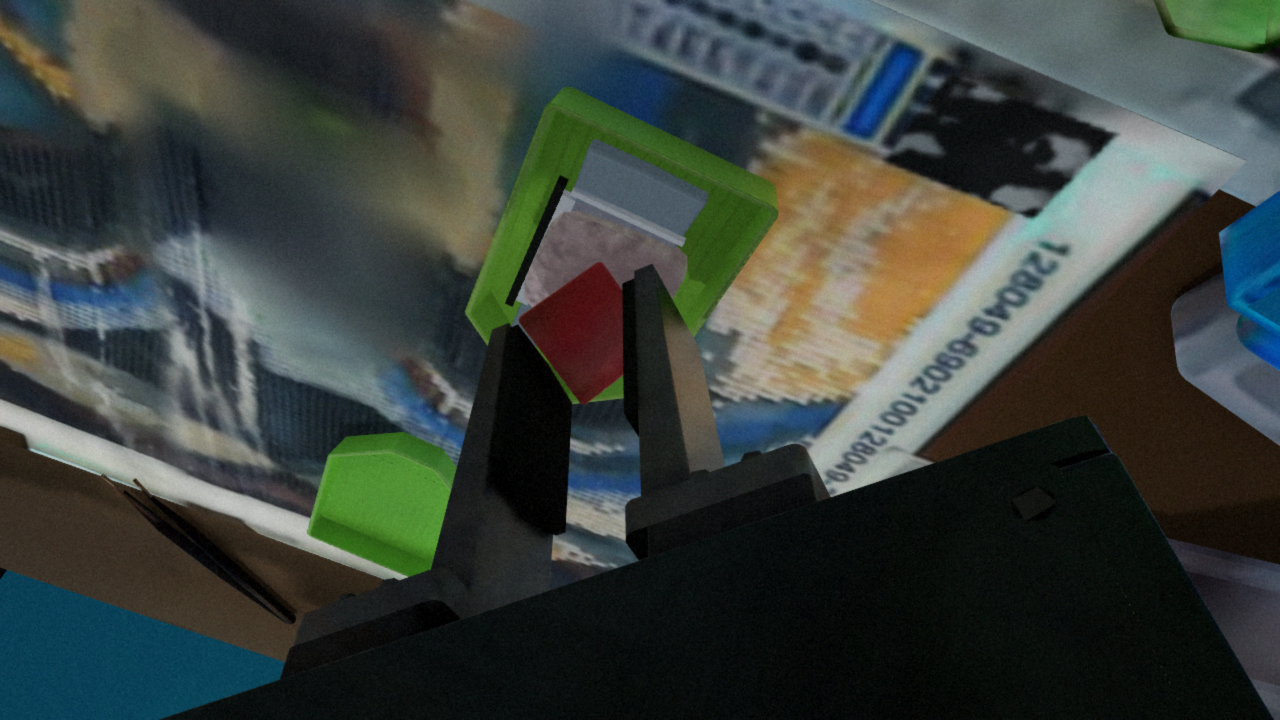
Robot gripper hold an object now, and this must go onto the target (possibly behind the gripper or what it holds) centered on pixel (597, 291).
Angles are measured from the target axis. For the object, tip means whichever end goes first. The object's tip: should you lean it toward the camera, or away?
toward

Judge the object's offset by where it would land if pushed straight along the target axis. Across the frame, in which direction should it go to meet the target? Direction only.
left

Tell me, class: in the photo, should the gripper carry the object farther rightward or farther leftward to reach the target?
It should carry it farther leftward.
